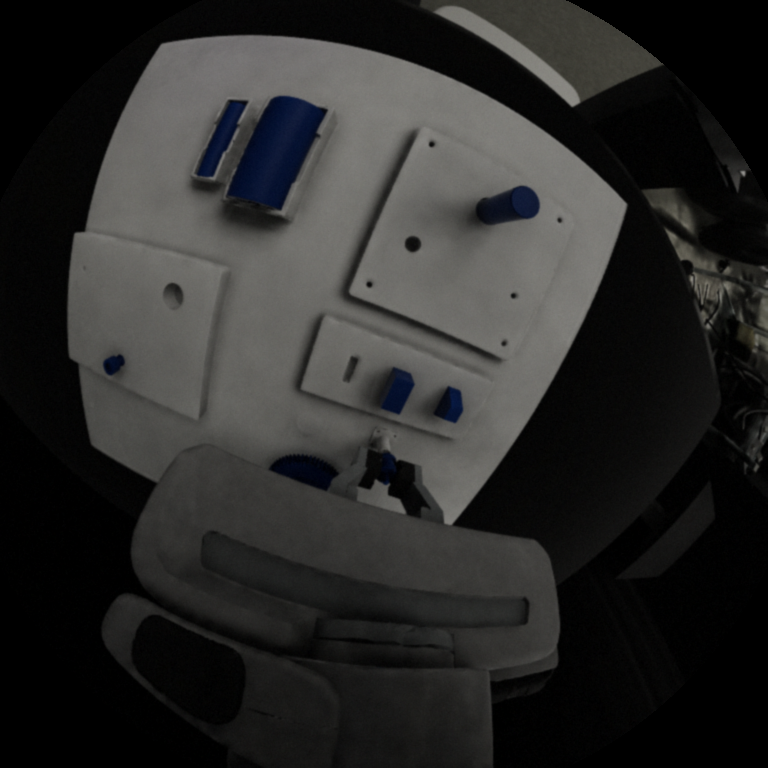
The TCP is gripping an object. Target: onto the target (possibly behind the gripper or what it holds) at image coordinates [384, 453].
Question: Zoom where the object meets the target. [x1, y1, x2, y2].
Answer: [350, 410, 450, 510]
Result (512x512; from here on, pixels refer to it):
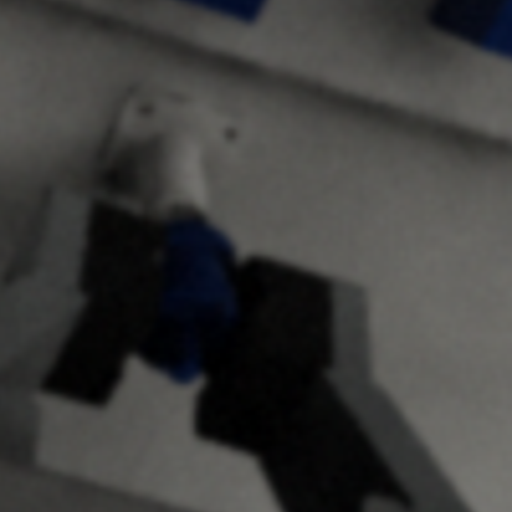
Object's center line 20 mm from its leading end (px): (184, 365)
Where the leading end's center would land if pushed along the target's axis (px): (176, 209)
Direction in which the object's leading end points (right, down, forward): [-0.01, -0.35, 0.94]
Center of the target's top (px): (175, 221)
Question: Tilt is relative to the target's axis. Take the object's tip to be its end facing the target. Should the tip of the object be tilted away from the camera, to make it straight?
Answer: No
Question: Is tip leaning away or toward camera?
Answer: away
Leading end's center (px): (181, 262)
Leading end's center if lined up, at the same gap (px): (180, 275)
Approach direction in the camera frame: [-0.06, -0.42, 0.91]
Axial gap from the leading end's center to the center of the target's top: 11 mm
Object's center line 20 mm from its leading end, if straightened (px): (193, 374)
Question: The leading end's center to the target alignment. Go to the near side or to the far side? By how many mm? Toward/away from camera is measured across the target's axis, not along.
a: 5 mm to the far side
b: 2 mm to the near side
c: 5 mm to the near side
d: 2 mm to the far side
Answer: d
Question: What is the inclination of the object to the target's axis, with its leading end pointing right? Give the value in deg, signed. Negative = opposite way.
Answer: 3
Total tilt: 5°
